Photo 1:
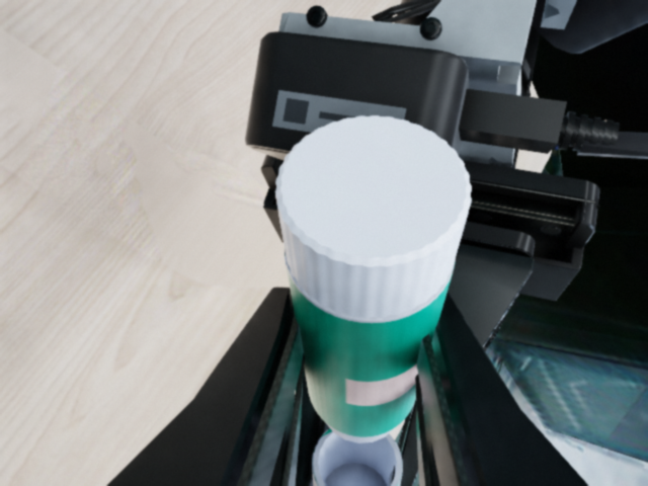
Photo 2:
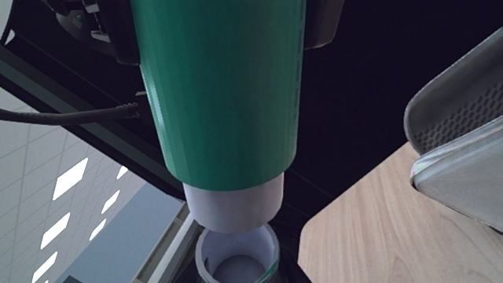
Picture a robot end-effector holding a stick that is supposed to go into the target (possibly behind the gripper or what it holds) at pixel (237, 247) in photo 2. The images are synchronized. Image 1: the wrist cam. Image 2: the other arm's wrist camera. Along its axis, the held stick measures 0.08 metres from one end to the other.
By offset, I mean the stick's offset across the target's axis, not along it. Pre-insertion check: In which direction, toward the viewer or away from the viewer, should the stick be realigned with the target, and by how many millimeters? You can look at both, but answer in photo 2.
Away from the viewer, 2.8 mm
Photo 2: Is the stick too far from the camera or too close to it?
Too close to the camera, by 2.8 mm.
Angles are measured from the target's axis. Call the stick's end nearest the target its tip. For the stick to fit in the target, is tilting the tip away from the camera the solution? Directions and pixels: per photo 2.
Yes
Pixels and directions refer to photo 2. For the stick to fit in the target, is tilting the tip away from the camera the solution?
Yes
